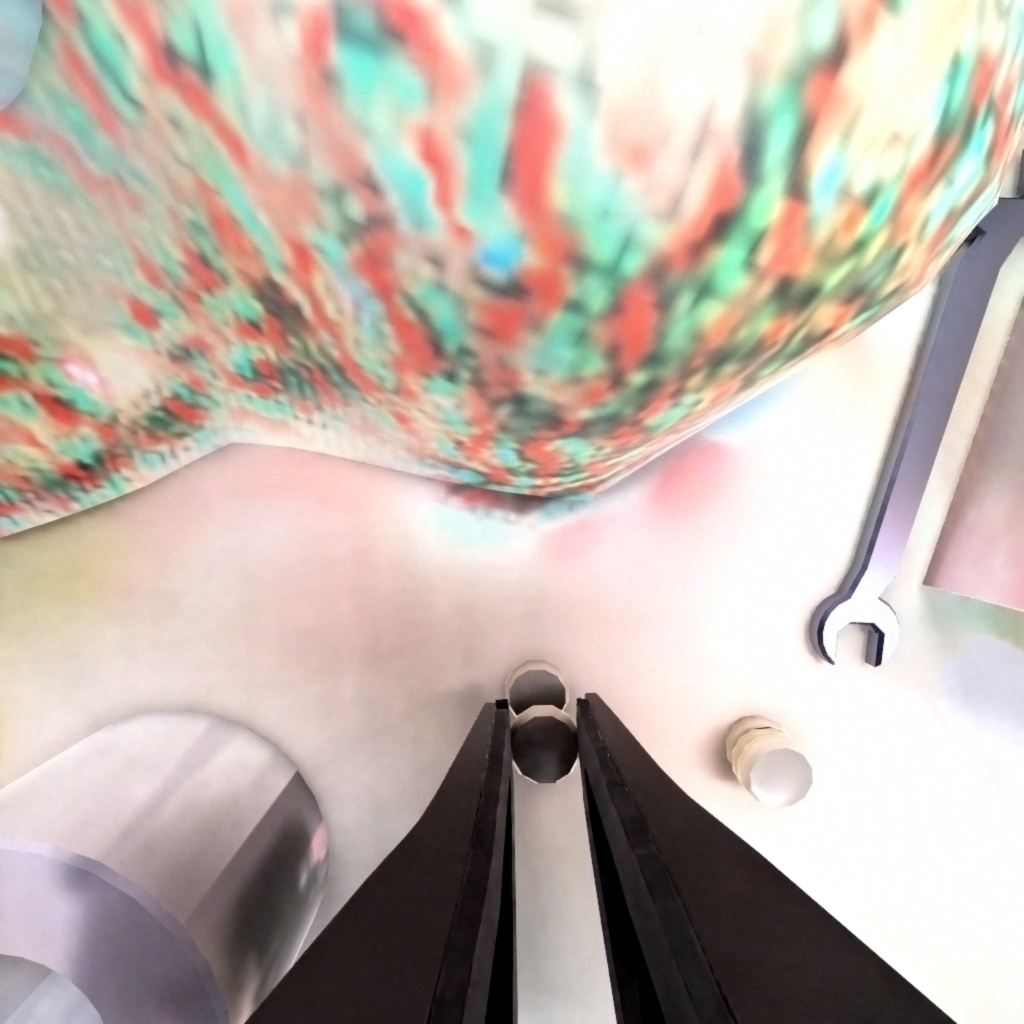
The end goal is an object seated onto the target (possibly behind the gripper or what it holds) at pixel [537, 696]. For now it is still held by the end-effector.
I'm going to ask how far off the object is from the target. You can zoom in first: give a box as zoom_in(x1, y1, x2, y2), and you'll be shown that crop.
zoom_in(450, 630, 630, 810)
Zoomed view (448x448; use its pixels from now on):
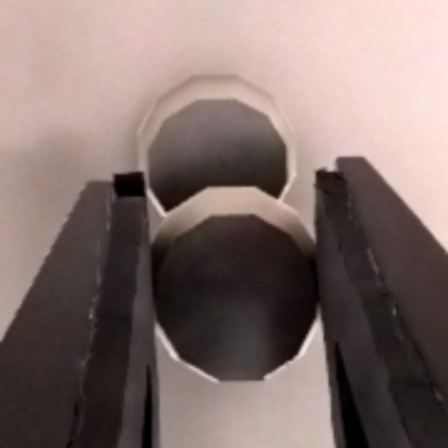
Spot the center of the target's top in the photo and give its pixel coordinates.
(217, 166)
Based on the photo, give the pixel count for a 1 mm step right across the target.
10.0
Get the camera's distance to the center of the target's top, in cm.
11.1 cm
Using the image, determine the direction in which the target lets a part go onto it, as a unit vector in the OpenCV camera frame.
[0.00, -0.08, 1.00]
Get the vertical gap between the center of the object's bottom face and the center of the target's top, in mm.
9
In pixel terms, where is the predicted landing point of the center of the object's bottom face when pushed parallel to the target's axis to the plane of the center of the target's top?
(226, 217)
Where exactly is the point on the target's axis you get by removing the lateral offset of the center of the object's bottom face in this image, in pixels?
(223, 216)
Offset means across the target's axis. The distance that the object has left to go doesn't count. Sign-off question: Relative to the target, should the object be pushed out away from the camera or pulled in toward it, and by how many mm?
In toward the camera, 5 mm
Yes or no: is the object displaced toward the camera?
No
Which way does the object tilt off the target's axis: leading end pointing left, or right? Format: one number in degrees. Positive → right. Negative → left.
1
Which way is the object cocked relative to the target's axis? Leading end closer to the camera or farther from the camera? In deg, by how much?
8° farther
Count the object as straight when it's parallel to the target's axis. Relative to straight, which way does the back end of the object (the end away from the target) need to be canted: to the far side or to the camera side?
Far side
